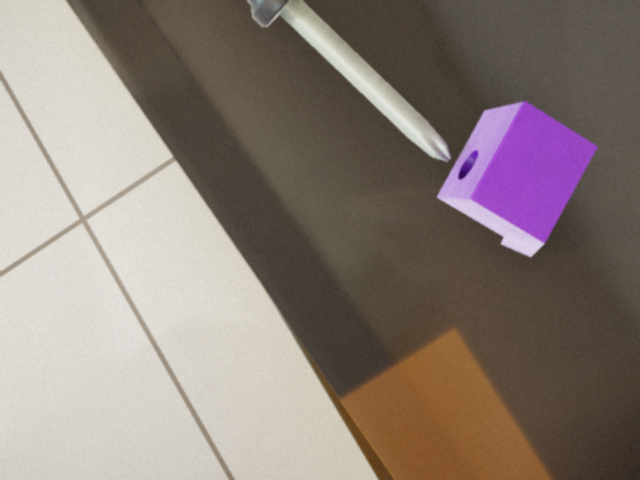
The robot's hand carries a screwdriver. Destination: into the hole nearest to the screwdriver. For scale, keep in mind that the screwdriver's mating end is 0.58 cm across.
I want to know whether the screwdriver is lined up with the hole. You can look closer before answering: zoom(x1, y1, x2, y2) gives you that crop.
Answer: zoom(330, 60, 510, 240)
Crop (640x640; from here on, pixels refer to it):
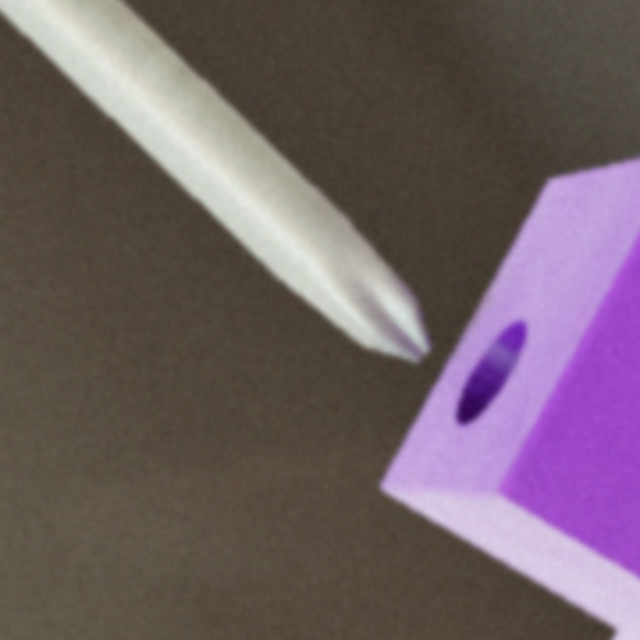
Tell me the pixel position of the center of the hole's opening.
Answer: [491, 372]
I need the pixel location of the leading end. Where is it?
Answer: [422, 354]
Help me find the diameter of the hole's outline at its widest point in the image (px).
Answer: 122
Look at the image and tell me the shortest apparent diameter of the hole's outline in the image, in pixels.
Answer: 34
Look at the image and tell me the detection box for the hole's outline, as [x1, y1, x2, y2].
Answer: [456, 320, 527, 425]
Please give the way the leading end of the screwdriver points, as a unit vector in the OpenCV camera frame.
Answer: [0.73, 0.66, 0.17]
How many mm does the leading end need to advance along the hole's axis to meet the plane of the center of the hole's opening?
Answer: 2.2 mm
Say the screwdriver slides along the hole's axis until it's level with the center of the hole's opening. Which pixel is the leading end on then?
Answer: [450, 370]
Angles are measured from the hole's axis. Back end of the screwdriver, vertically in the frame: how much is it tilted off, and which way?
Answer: 12.4°, up
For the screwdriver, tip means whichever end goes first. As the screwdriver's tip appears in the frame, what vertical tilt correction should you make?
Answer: Tip tilted up
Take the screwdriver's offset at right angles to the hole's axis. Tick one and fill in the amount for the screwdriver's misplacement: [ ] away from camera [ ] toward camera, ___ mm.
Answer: Away from camera, 8.5 mm
